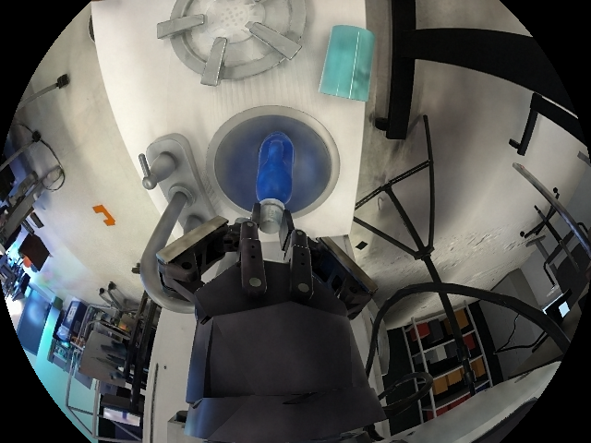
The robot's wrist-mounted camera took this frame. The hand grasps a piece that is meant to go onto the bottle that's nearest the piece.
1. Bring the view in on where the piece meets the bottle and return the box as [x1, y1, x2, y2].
[210, 170, 310, 270]
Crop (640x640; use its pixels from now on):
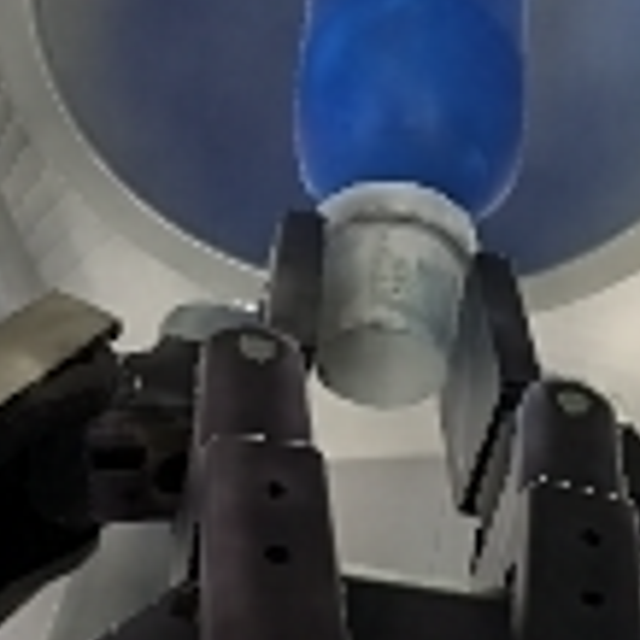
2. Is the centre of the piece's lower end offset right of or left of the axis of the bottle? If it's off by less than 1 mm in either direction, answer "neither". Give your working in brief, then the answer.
Leading end at x=392, y=241, bottle at x=408, y=172
Gap along the axis ≈ 17.2 mm
Pushed straight on, it lands at x=396, y=171
Its miss has a component of 12.2 px left
Scale that way ≈ 6.28 px/mm
Offset = 12.2 / 6.28 = 1.9 mm
So: Left
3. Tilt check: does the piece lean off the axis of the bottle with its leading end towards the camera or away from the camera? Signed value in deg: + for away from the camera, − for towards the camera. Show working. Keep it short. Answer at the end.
If it were straight, the piece would be seen about 40° from end-on
It's seen about 47° from end-on
Its tail end leans 47 - 40 = 7° away from the camera, so its leading end points towards the camera
So: -7
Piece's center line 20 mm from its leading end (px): x=382, y=345
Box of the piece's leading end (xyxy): [307, 179, 477, 297]
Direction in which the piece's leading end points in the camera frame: [-0.01, -0.77, 0.64]
